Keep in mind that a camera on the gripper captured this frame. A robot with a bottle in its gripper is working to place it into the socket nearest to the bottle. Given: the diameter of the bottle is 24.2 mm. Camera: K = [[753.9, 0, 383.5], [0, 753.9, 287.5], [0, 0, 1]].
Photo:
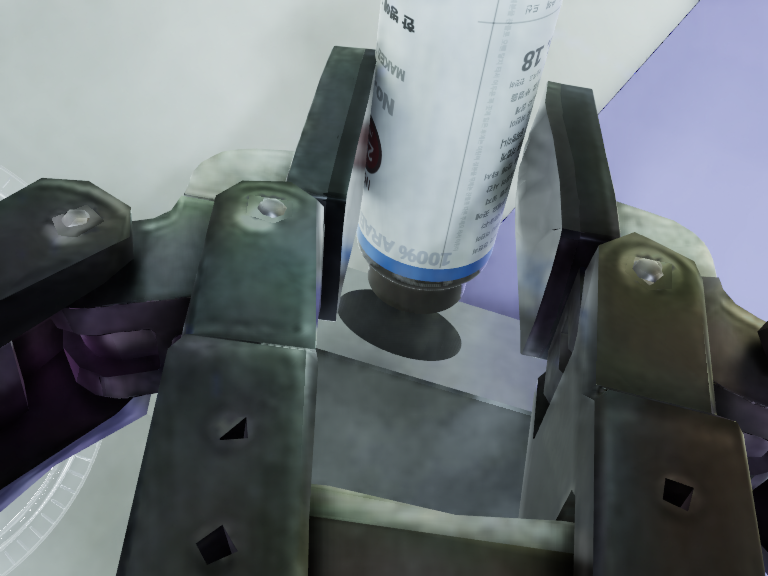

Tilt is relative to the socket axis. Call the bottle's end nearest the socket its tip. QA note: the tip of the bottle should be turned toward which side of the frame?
Left
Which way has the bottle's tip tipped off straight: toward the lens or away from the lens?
Away from the lens, by 21°.
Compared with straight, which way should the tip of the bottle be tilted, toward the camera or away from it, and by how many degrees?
Toward the camera, 21°
